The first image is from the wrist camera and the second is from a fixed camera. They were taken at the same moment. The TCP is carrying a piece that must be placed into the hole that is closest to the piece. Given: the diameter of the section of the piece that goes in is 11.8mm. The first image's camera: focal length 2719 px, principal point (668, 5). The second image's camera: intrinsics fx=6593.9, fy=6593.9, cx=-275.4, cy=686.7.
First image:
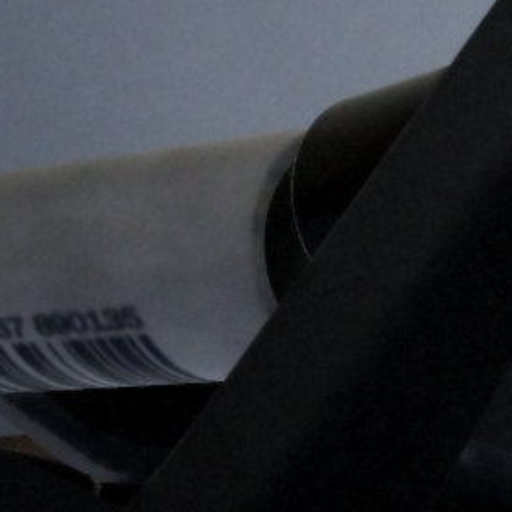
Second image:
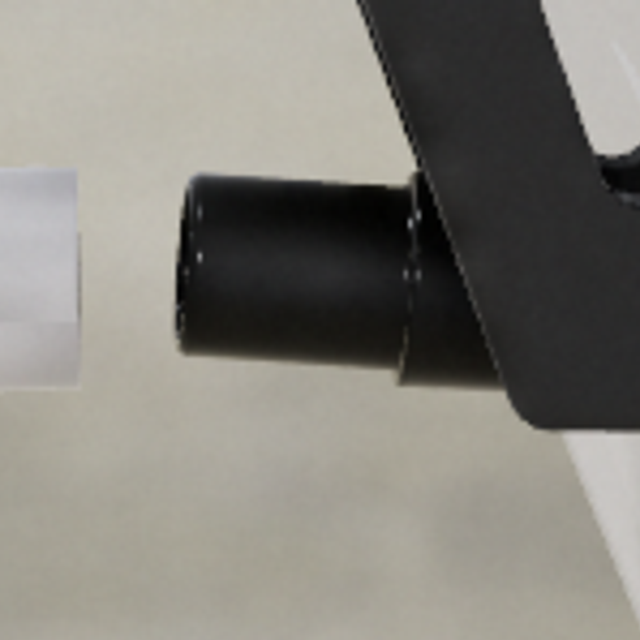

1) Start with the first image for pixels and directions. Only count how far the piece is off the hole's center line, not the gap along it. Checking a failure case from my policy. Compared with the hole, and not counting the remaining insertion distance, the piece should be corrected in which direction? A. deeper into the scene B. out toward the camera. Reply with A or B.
A

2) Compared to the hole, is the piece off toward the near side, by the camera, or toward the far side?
Toward the near side, 4 mm.

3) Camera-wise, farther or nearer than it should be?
Nearer

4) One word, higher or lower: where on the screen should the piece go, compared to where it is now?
lower

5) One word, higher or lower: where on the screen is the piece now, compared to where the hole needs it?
higher

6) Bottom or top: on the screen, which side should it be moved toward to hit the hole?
bottom

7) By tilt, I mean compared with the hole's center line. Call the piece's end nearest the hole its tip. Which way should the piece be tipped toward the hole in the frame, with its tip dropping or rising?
rising

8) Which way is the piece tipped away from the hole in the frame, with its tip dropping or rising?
dropping

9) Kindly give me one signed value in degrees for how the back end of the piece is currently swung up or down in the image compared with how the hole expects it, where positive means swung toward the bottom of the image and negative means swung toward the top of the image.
-6.3°
